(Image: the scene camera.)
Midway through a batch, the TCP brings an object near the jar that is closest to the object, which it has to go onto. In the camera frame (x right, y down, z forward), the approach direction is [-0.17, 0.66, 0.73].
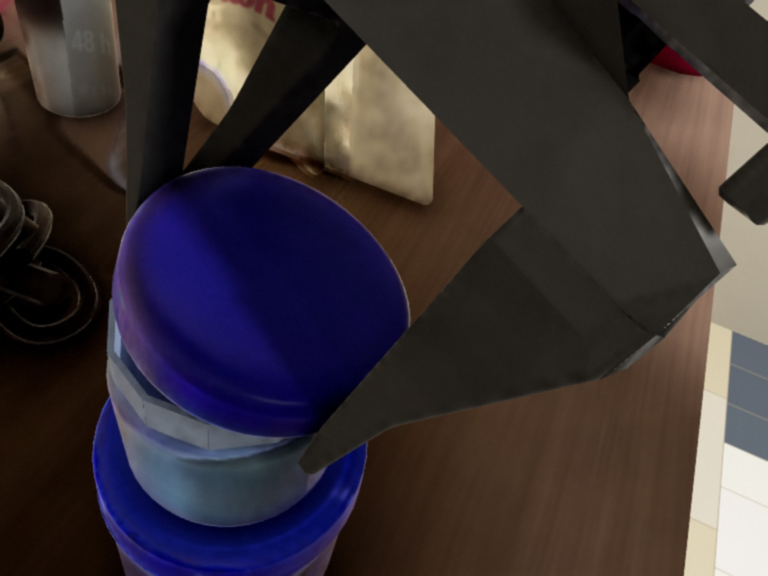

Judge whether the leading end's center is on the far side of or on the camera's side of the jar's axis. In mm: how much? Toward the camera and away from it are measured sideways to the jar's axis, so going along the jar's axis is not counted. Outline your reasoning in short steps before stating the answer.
Leading end at x=261, y=312, jar at x=234, y=318
Gap along the axis ≈ 8.4 mm
Pushed straight on, it lands at x=259, y=337
Its miss has a component of 18.3 px towards the camera
Scale that way ≈ 3.59 px/mm
Offset = 18.3 / 3.59 = 5.1 mm
=> 5.1 mm to the camera's side
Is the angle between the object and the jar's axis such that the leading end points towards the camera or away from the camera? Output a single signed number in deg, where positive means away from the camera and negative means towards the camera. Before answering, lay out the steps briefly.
Leading end at x=261, y=312
10 mm back along its center line: x=275, y=284
If it were straight, that would be at x=263, y=280
The difference has a component of 2.3 px towards the camera
At about 3.74 px/mm, that's 2.3 / 3.74 = 0.6 mm
Its rear end leans asin(0.6 / 10) = 3° that way, so its leading end points away from the camera
=> +3
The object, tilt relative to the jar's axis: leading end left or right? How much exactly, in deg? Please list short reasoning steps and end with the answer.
Leading end at x=261, y=312
10 mm back along its center line: x=275, y=284
If it were straight, that would be at x=263, y=280
The difference has a component of 12.6 px right
At about 5.12 px/mm, that's 12.6 / 5.12 = 2.5 mm
Its rear end leans asin(2.5 / 10) = 14° that way, so its leading end points left
=> 14° left
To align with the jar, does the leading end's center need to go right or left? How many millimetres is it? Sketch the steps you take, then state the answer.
Leading end at x=261, y=312, jar at x=234, y=318
Gap along the axis ≈ 8.4 mm
Pushed straight on, it lands at x=259, y=337
Its miss has a component of 25.9 px right
Scale that way ≈ 4.65 px/mm
Offset = 25.9 / 4.65 = 5.6 mm
=> 5.6 mm left
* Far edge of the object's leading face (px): x=265, y=212
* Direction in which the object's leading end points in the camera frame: [-0.41, 0.59, 0.70]
